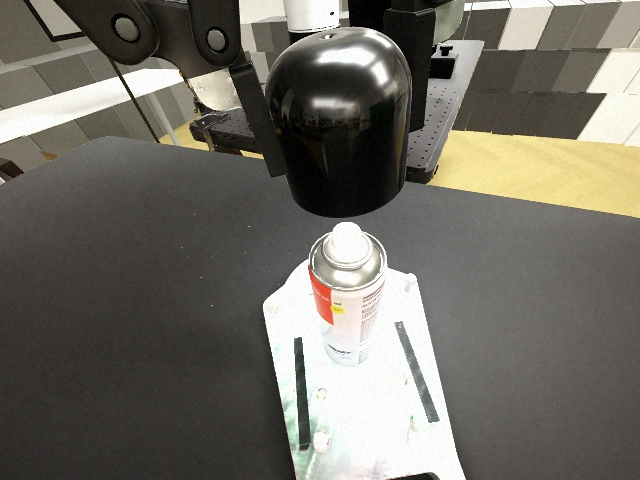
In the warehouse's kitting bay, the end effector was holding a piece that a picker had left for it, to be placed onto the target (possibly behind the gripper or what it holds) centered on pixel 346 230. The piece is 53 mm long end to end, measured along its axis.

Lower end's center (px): [345, 177]
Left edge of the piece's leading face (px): [290, 183]
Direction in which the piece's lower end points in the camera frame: [0.18, 0.63, 0.76]
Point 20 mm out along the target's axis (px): [346, 203]
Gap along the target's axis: 37.7 mm
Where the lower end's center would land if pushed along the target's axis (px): [346, 233]
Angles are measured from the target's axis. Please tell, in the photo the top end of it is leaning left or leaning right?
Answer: left
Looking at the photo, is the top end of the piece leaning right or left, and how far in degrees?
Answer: Left, 5°
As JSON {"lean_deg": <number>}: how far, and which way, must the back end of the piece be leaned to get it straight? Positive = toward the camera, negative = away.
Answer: {"lean_deg": -4}
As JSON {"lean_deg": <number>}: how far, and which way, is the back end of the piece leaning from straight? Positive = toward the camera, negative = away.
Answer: {"lean_deg": 4}
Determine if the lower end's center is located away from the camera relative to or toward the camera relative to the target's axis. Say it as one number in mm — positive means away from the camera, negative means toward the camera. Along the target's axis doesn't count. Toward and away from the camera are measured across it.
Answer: -2.7
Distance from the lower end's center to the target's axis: 2.7 mm
